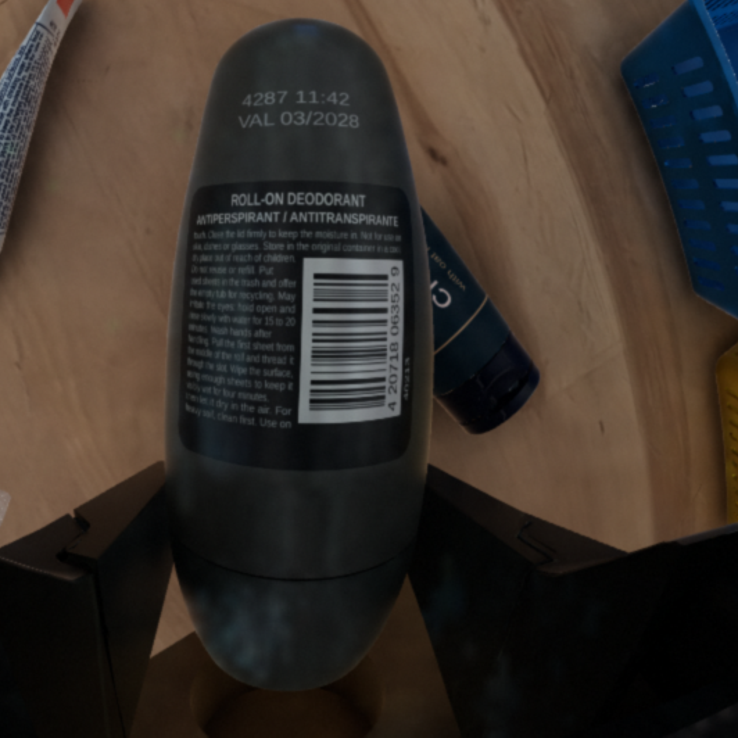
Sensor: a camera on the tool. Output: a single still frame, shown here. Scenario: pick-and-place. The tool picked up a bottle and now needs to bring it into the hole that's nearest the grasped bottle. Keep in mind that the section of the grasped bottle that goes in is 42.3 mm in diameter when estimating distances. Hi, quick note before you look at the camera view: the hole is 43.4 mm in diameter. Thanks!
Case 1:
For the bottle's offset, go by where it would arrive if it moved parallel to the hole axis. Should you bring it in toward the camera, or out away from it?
Out away from it
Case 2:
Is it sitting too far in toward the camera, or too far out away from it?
Too far in toward the camera
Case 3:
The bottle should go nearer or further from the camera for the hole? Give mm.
Further, 3.3 mm.
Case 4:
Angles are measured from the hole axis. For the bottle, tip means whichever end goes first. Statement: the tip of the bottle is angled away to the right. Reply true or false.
false
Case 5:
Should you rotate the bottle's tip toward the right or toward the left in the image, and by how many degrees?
Toward the right, 3°
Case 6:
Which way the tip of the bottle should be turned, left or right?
It should be turned to the right.
